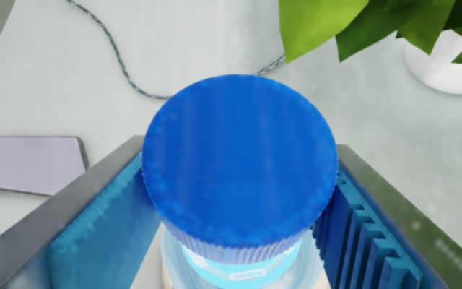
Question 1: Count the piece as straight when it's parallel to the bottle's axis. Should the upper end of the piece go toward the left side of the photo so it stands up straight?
Yes
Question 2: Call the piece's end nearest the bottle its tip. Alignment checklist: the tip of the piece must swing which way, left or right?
right
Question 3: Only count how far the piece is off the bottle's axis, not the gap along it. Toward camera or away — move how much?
4.9 mm toward the camera.
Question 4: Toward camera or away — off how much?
4.9 mm away from the camera.
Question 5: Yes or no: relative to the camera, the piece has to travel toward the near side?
Yes
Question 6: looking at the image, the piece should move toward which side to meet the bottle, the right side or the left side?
the left side
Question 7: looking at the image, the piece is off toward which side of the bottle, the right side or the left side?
the right side
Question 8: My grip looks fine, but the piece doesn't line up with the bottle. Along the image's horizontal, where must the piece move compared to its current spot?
To the left of it.
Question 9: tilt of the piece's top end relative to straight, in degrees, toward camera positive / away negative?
-5°
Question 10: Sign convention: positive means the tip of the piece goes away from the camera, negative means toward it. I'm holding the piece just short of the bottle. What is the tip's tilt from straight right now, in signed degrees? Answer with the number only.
-5
